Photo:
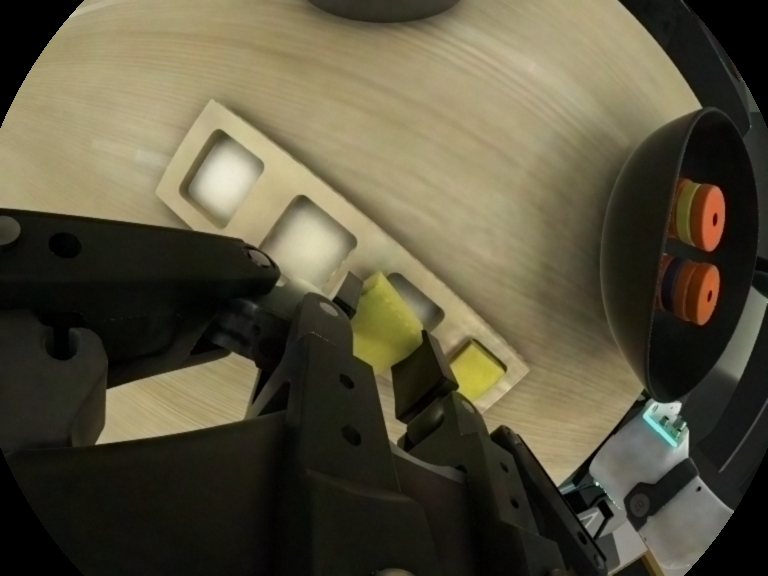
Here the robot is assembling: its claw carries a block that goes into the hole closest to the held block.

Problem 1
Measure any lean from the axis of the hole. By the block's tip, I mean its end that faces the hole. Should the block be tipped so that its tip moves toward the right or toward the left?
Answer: Its tip should move toward the left.

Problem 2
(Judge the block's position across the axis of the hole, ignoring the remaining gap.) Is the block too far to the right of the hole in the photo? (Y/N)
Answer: N

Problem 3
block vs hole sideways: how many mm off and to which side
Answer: 9.3 mm, left

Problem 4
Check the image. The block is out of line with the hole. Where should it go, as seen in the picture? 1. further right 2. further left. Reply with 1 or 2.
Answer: 1

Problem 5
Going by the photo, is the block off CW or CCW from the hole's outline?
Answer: It's off 12° CW.

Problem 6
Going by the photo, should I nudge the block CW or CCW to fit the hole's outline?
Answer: Nudge it 12° CCW.

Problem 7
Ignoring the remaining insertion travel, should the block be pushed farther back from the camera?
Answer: Yes.

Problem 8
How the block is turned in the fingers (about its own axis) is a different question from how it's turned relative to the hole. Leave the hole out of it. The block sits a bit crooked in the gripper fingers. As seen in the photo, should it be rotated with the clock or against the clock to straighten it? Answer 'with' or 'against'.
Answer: against

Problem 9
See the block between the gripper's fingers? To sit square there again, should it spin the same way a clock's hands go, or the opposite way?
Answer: It should spin the opposite way to a clock's hands, by 14°.

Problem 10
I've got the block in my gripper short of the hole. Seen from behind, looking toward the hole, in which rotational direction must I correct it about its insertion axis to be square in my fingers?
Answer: Counter-clockwise

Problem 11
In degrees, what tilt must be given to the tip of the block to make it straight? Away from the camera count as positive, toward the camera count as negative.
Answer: +2°
